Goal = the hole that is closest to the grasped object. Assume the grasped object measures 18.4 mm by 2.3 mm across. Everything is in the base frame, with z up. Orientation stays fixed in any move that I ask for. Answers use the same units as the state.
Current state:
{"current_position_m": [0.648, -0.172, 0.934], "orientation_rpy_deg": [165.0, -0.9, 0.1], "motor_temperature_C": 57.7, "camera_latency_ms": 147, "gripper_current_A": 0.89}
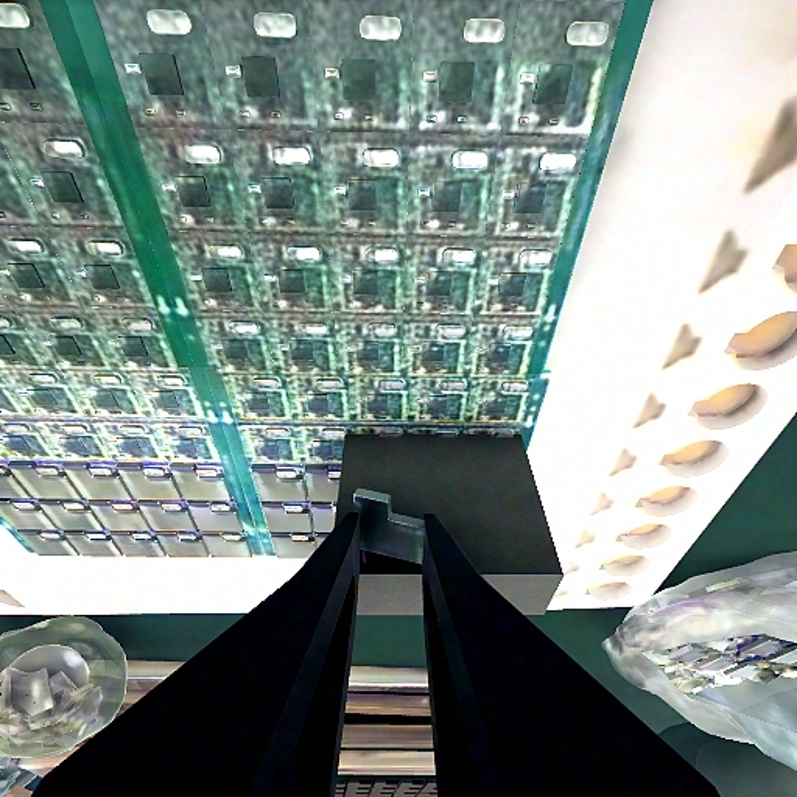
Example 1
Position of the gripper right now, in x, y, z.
[0.648, -0.172, 0.934]
